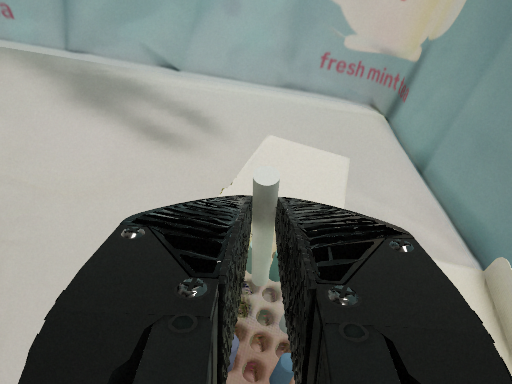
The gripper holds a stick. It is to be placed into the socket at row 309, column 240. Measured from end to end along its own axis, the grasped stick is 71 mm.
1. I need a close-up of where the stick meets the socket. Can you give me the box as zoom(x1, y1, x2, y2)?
zoom(190, 210, 330, 350)
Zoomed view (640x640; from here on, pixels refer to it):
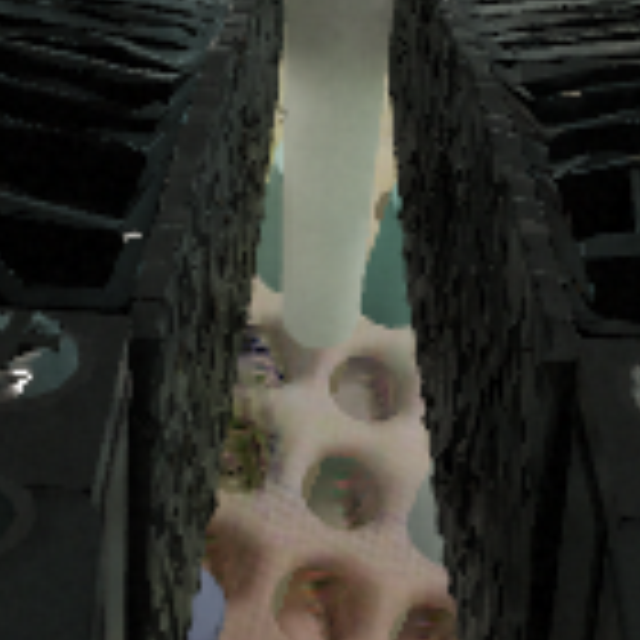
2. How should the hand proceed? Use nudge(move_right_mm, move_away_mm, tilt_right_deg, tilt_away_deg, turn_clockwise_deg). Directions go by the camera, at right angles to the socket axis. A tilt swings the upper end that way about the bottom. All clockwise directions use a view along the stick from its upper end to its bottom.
nudge(-4.4, -4.4, 7, 12, 0)
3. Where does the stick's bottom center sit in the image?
(319, 315)
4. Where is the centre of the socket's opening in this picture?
(232, 455)
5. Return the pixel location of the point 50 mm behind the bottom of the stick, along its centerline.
(338, 21)
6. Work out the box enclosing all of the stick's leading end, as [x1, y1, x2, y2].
[281, 279, 358, 351]
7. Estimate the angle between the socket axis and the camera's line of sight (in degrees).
33°
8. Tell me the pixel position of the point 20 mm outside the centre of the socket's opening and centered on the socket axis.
(264, 347)
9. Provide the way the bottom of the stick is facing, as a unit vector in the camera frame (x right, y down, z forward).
[-0.02, 0.65, 0.76]
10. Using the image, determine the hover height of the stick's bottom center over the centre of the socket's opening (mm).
22 mm
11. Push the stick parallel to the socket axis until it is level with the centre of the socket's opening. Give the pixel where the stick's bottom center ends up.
(280, 435)
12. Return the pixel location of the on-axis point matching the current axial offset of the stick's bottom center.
(267, 335)
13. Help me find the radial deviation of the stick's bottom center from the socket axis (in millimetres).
6 mm
